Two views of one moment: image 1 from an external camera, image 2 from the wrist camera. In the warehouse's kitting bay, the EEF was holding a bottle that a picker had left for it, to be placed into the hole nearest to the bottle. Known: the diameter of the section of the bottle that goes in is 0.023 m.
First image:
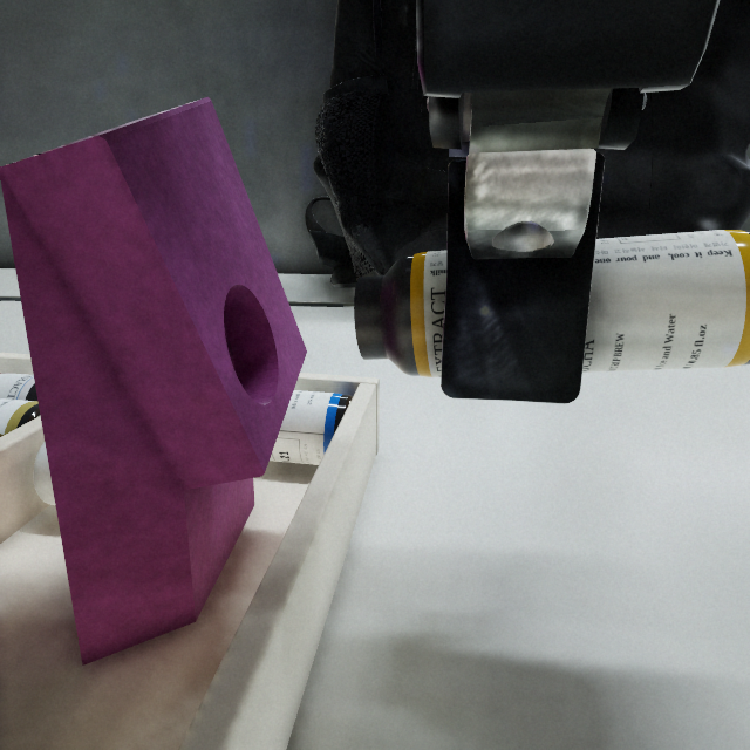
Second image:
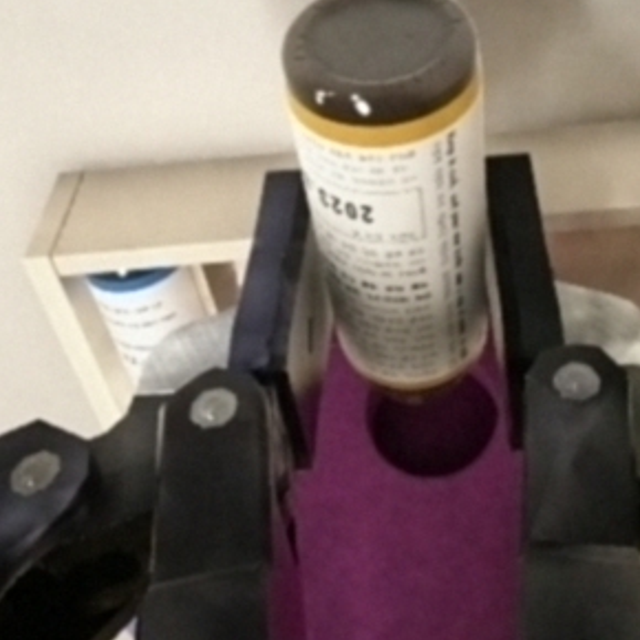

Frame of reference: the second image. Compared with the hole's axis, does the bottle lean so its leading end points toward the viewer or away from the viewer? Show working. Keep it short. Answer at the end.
If it were straight, the bottle would be seen about 23° from end-on
It's seen about 32° from end-on
Its back end leans 32 - 23 = 9° away from the viewer, so its leading end points toward the viewer
=> Toward
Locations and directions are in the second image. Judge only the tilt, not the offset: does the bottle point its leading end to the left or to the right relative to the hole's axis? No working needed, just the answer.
Left
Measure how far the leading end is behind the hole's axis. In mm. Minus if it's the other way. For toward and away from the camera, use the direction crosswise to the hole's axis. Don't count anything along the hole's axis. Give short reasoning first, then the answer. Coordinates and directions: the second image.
The second image: leading end at x=417, y=360, hole at x=431, y=408
The first image: leading end at x=363, y=318, hole at x=253, y=344
Let g be the gap along the axis, d the offset away from the second image's camera, and s the offset to the right in the second image
s ≈ -0.1 mm
In the second image it looks 8.0 mm out along the axis: 0.35 g + 0.94 d = 8.0
In the first image it looks 21.5 mm out along the axis: 0.93 g + 0.14 d - 0.35 s = 21.5
Solving: g = 23.1 mm, d = -0.1 mm
=> -0.1
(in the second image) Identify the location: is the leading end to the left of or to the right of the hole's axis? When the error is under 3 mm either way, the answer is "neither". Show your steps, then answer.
Leading end at x=417, y=360, hole at x=431, y=408
Gap along the axis ≈ 23.2 mm
Pushed straight in, it lands at x=430, y=409
Its miss has a component of 0.7 px to the left
Scale that way ≈ 5.45 px/mm
Offset = 0.7 / 5.45 = 0.1 mm
=> neither
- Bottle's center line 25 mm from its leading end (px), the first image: x=494, y=311
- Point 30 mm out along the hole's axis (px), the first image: x=397, y=311
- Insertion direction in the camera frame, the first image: [-0.96, 0.20, 0.20]
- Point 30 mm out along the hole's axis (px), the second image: x=414, y=343
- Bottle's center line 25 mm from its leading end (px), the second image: x=406, y=269
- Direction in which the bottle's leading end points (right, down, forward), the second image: [0.05, 0.71, 0.70]
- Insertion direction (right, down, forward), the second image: [0.08, 0.59, 0.80]
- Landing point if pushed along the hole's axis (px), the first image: x=253, y=343
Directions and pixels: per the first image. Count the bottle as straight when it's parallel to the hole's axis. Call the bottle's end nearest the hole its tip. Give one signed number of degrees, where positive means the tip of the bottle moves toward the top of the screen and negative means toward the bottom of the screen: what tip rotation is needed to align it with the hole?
-9
